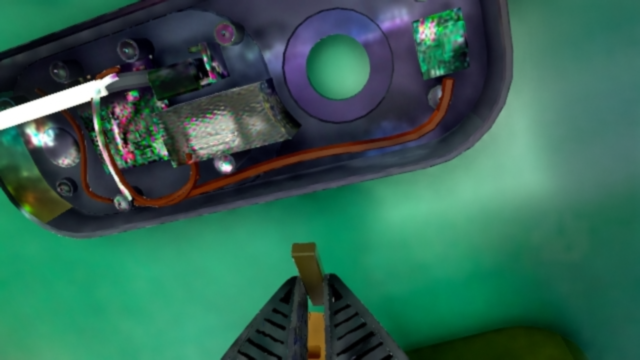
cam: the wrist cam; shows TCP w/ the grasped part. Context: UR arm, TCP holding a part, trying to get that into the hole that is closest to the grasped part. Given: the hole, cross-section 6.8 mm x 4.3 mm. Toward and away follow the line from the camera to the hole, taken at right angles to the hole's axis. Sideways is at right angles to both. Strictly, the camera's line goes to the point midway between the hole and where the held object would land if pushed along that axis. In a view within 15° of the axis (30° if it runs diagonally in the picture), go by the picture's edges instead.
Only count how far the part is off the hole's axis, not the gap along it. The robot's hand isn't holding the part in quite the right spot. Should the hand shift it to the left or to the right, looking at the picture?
It should shift it to the left.
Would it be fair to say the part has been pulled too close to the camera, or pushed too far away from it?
pushed
